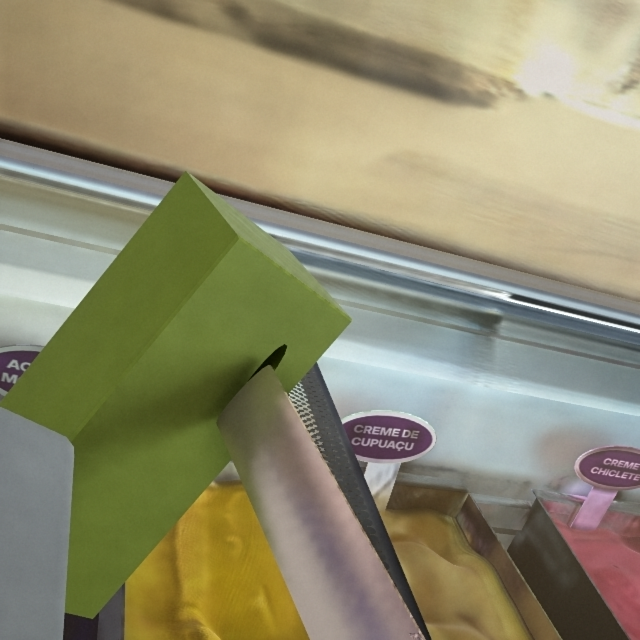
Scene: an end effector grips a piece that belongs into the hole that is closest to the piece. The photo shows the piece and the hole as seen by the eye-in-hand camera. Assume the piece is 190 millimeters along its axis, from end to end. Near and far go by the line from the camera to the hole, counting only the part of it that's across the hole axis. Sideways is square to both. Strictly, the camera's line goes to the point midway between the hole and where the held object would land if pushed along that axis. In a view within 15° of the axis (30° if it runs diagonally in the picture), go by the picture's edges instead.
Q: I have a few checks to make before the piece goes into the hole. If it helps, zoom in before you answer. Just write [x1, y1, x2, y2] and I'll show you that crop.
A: [60, 260, 440, 640]
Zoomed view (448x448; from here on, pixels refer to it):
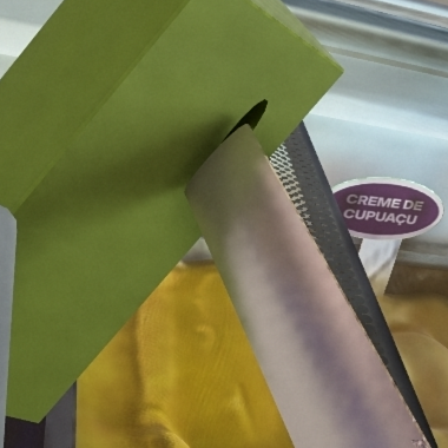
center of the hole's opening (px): (235, 138)
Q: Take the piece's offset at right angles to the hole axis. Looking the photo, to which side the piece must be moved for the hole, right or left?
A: Right
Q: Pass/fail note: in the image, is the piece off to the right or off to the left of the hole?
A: Off to the left
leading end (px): (216, 158)
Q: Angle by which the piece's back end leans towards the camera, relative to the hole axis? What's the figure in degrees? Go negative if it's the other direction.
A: -7
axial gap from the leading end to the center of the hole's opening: 2.4 mm
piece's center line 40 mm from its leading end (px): (314, 356)
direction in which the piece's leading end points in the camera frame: [-0.40, -0.58, 0.71]
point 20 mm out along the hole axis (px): (279, 210)
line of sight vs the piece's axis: 47°
